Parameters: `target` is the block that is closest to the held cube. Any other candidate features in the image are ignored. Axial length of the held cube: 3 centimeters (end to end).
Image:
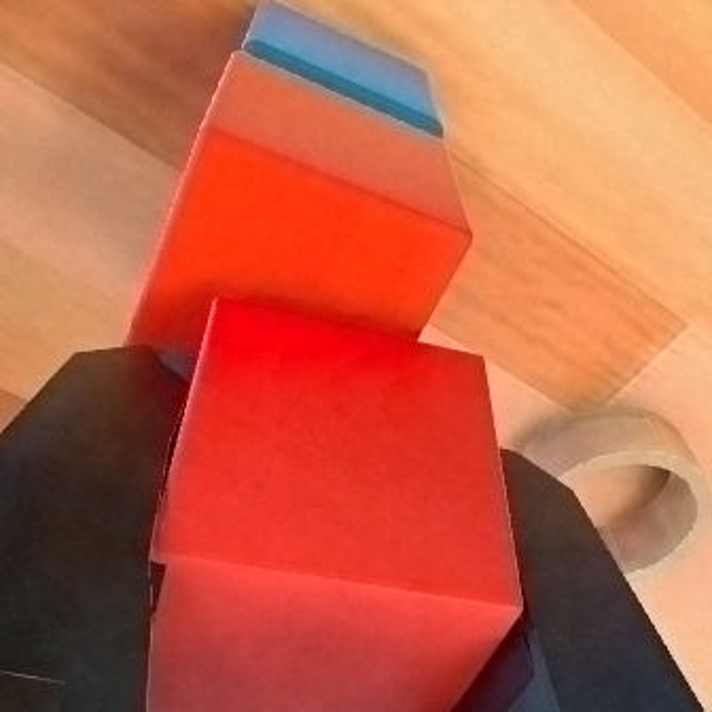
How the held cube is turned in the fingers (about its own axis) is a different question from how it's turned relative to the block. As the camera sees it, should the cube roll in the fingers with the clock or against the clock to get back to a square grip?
with the clock
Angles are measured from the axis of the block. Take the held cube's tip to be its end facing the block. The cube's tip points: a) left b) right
b
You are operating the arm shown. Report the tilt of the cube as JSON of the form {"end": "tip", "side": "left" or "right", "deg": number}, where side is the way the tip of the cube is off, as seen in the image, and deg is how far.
{"end": "tip", "side": "right", "deg": 2}
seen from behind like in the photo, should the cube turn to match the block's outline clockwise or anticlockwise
clockwise
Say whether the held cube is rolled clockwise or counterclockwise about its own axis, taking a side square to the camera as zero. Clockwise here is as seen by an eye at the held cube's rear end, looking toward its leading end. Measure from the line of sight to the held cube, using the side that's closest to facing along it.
clockwise
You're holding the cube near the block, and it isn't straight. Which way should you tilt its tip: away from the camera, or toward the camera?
away
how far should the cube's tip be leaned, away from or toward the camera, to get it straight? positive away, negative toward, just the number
+6°
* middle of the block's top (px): (242, 408)
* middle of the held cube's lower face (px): (321, 419)
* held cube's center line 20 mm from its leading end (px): (310, 571)
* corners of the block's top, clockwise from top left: (199, 124), (479, 237), (272, 602), (48, 549)
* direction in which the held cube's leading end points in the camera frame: [-0.03, -0.61, 0.79]
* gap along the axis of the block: 0.0018 m
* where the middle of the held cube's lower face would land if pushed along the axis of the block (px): (321, 410)
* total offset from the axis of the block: 0.0091 m
